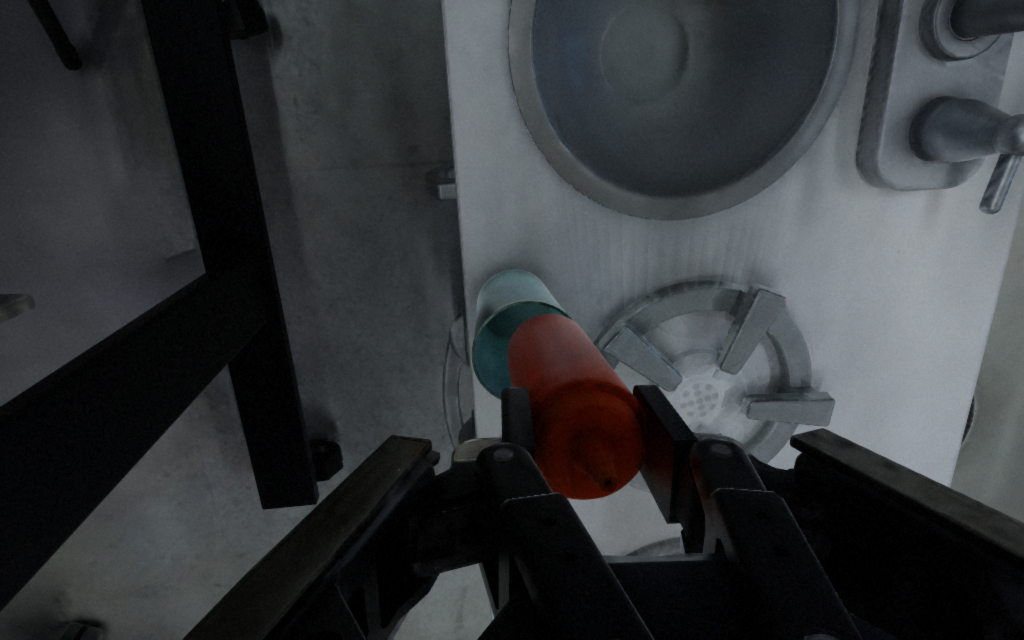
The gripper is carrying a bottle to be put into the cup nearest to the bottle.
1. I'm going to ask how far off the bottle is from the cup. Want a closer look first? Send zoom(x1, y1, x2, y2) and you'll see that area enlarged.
zoom(420, 260, 800, 640)
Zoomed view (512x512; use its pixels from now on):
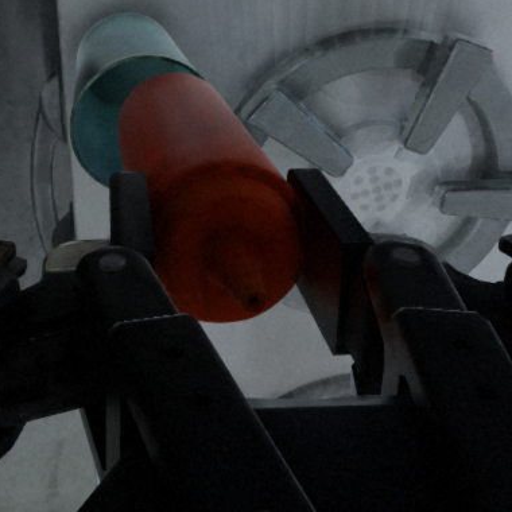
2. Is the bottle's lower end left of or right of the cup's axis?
Right
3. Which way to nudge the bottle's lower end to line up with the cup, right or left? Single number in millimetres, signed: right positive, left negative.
-8.2
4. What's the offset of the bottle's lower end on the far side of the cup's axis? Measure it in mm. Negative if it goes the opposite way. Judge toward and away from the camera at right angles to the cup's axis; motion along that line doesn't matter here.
-0.3
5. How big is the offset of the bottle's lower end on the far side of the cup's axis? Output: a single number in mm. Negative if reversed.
-0.3
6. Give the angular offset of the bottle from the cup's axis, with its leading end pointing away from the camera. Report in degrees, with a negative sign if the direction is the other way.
7
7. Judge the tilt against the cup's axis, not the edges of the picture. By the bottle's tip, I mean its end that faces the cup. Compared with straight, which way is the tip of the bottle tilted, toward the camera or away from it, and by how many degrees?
Away from the camera, 7°
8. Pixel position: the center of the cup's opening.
[145, 127]
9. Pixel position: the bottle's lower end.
[172, 126]
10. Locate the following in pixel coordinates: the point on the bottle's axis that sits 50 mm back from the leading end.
[198, 184]
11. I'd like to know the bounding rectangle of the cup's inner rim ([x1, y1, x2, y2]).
[73, 59, 217, 191]
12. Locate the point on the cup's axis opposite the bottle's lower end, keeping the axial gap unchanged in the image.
[147, 135]
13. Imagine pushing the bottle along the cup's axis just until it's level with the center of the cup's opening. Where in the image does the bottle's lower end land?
[170, 118]
